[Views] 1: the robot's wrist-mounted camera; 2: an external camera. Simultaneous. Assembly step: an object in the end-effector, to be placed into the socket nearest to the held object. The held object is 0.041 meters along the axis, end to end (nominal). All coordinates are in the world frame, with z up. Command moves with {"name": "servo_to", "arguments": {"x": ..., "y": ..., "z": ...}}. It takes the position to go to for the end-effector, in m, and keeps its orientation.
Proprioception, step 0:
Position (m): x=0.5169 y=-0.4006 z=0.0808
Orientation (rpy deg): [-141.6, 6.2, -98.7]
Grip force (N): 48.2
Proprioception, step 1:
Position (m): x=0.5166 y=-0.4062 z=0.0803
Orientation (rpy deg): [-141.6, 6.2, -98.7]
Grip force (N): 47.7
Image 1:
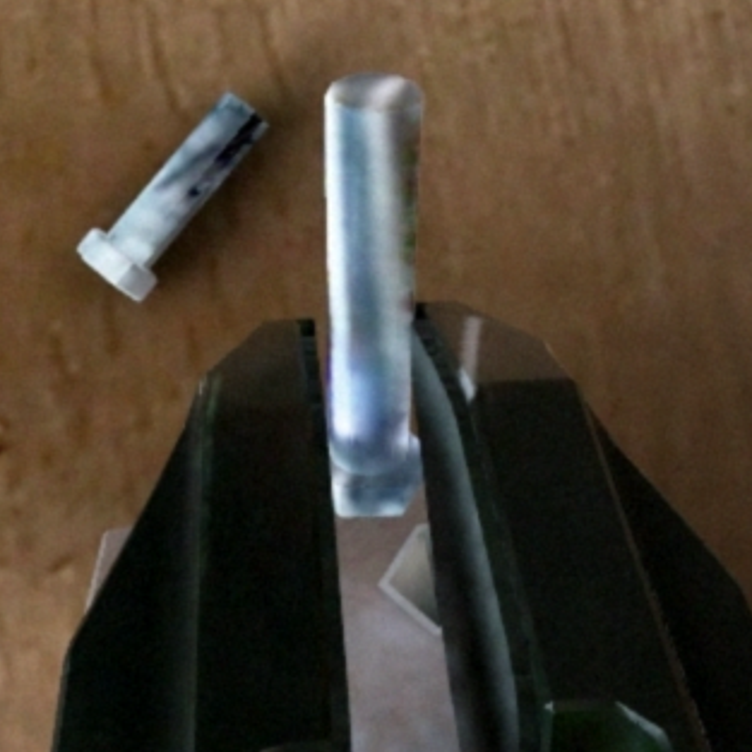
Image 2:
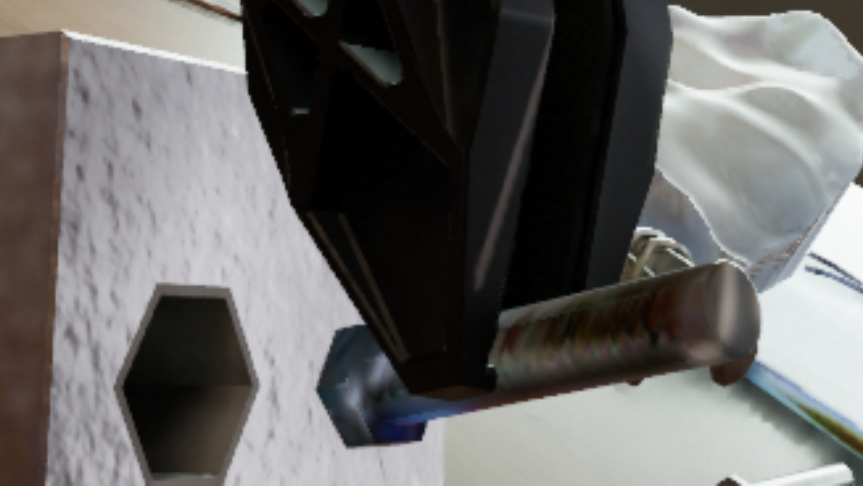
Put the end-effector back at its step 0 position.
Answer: {"name": "servo_to", "arguments": {"x": 0.5169, "y": -0.4006, "z": 0.0808}}

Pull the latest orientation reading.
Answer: [-141.6, 6.2, -98.7]

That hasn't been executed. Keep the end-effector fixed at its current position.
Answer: {"name": "servo_to", "arguments": {"x": 0.5166, "y": -0.4062, "z": 0.0803}}
